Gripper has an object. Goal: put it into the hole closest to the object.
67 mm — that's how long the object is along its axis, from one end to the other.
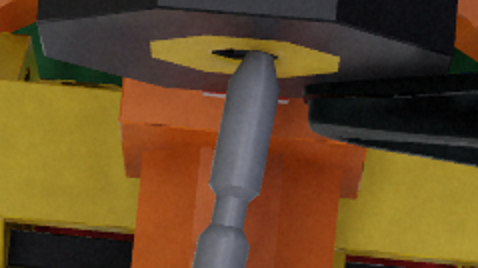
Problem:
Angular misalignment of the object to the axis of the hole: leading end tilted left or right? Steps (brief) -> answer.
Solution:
Leading end at x=260, y=52
20 mm back along its center line: x=227, y=221
If it were straight, that would be at x=248, y=223
The difference has a component of 20.4 px left
At about 8.73 px/mm, that's 20.4 / 8.73 = 2.3 mm
Its back end leans asin(2.3 / 20) = 7° that way, so its leading end points right
Answer: right
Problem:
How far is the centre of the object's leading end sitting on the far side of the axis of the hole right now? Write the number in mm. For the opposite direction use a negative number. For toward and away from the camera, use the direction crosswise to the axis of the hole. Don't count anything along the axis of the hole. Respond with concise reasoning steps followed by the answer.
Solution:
Leading end at x=260, y=52, hole at x=245, y=56
Gap along the axis ≈ 0.8 mm
Pushed straight in, it lands at x=261, y=45
Its miss has a component of 11.7 px closer to the camera
Scale that way ≈ 1.66 px/mm
Offset = 11.7 / 1.66 = 7.0 mm
Answer: -7.0
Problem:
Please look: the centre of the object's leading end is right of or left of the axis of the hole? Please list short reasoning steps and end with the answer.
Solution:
Leading end at x=260, y=52, hole at x=245, y=56
Gap along the axis ≈ 0.8 mm
Pushed straight in, it lands at x=261, y=45
Its miss has a component of 15.3 px right
Scale that way ≈ 8.61 px/mm
Offset = 15.3 / 8.61 = 1.8 mm
Answer: right
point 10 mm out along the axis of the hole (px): x=239, y=139
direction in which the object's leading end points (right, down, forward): [0.18, -0.97, 0.14]
